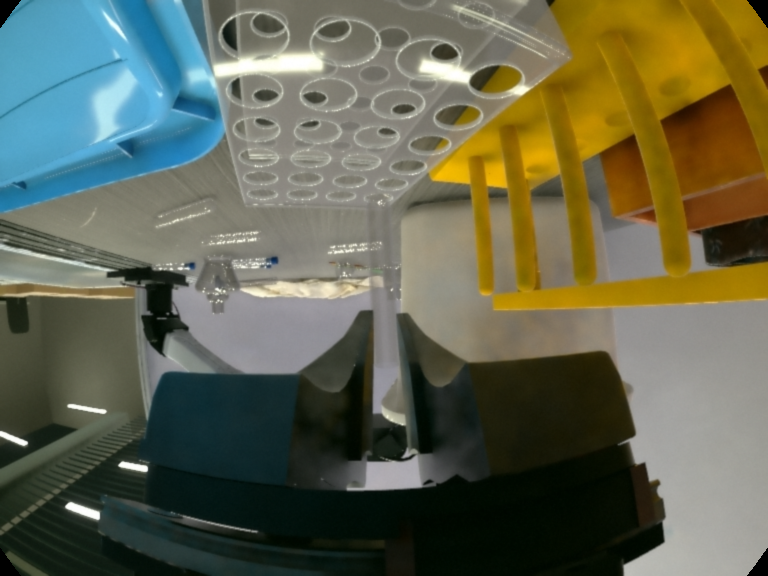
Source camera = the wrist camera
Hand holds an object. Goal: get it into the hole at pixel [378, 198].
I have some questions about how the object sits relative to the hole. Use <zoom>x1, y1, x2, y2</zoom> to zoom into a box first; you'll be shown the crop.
<zoom>300, 170, 430, 300</zoom>
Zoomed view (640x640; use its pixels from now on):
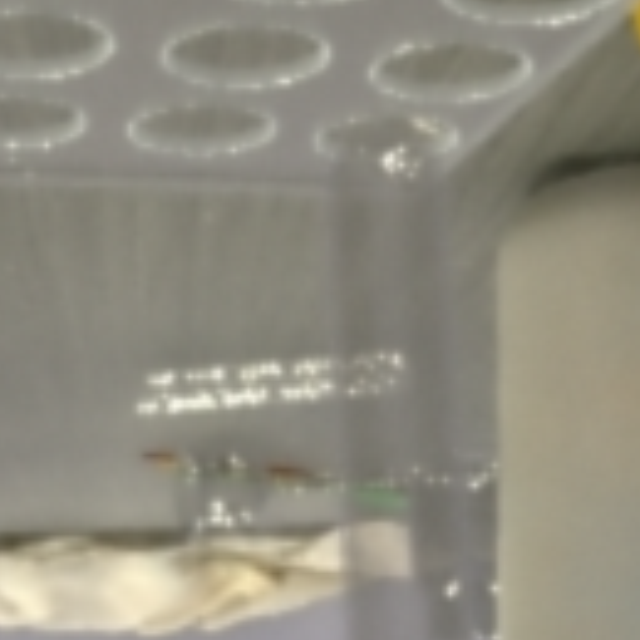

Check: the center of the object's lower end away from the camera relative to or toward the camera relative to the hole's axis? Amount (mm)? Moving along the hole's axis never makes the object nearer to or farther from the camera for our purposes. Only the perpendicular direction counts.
Toward, 9.3 mm

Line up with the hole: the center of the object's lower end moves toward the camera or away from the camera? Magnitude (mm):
Away, 9.3 mm

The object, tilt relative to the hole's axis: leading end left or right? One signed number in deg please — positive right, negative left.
-1

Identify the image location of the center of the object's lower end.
(381, 132)

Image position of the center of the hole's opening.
(386, 141)

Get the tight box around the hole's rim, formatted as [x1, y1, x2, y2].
[318, 118, 454, 163]

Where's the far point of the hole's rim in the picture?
(387, 163)

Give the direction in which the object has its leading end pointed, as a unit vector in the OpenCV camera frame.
[-0.05, -1.00, -0.05]

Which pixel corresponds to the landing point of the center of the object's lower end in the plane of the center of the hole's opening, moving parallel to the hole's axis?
(381, 110)

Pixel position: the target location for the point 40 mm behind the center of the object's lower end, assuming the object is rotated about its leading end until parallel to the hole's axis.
(398, 557)
